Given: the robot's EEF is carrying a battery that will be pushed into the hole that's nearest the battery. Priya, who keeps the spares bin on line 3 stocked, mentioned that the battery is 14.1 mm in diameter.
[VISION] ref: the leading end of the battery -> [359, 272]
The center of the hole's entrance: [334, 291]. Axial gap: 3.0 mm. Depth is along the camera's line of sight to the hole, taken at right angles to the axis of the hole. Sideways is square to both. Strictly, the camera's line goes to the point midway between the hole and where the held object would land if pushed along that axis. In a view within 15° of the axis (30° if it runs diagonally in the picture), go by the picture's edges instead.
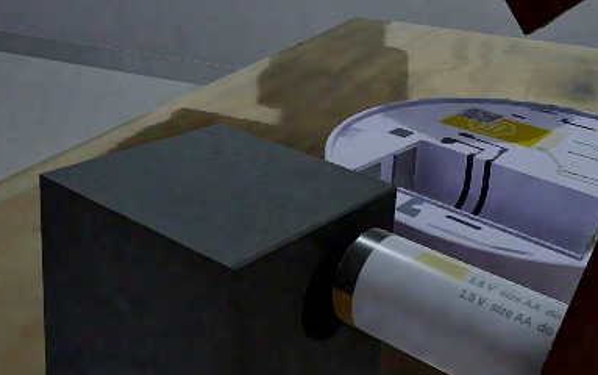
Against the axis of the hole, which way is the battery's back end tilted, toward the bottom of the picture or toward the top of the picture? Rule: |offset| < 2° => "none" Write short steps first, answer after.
Leading end at [359, 272]
20 mm back along its center line: [482, 328]
If it were straight, that would be at [482, 326]
The difference has a component of 1.7 px toward the bottom of the picture
At about 7.81 px/mm, that's 1.7 / 7.81 = 0.2 mm
Its back end leans asin(0.2 / 20) = 1° that way, so its leading end points toward the top of the picture
Answer: none
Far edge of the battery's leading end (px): [378, 282]
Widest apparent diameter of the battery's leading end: 99 px
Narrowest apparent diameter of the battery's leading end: 44 px
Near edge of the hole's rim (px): [309, 281]
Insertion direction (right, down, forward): [-0.81, -0.22, 0.55]
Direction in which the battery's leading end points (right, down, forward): [-0.81, -0.24, 0.53]
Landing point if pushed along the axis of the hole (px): [342, 265]
